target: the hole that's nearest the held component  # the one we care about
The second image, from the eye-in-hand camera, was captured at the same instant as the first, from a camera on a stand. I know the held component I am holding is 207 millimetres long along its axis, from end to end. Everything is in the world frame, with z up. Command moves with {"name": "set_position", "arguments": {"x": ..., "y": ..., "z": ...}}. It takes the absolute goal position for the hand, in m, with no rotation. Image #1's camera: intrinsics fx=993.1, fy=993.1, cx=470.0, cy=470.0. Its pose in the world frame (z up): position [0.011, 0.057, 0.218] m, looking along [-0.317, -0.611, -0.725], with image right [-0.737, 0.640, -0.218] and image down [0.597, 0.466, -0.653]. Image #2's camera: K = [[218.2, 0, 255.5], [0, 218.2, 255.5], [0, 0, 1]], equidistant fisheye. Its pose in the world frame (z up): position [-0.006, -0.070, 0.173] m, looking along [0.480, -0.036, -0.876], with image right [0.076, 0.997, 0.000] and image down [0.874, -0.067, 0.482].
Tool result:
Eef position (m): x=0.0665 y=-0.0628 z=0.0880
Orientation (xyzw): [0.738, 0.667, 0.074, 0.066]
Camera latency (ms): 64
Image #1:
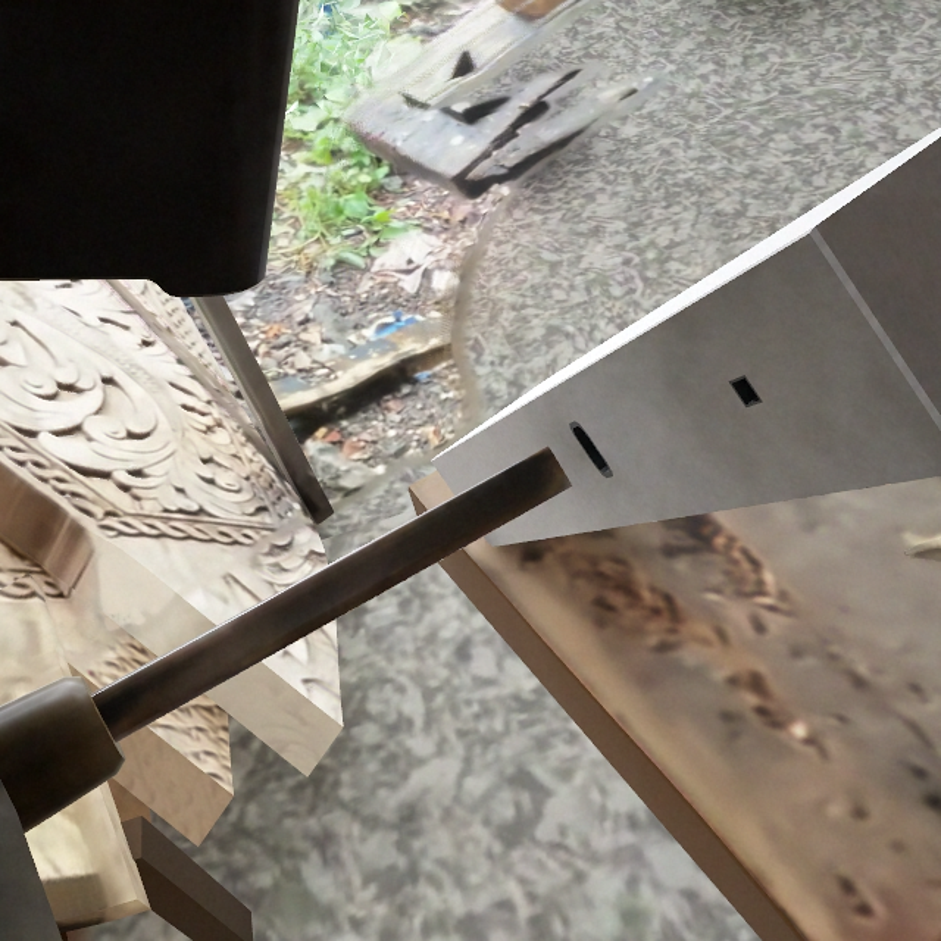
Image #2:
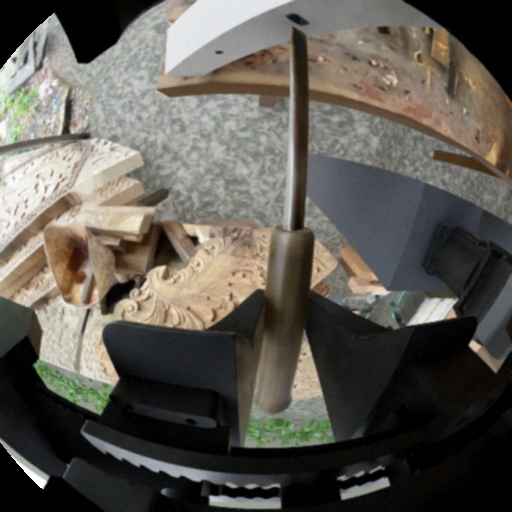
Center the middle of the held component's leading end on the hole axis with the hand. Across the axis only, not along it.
{"name": "set_position", "arguments": {"x": 0.0665, "y": -0.0628, "z": 0.0864}}
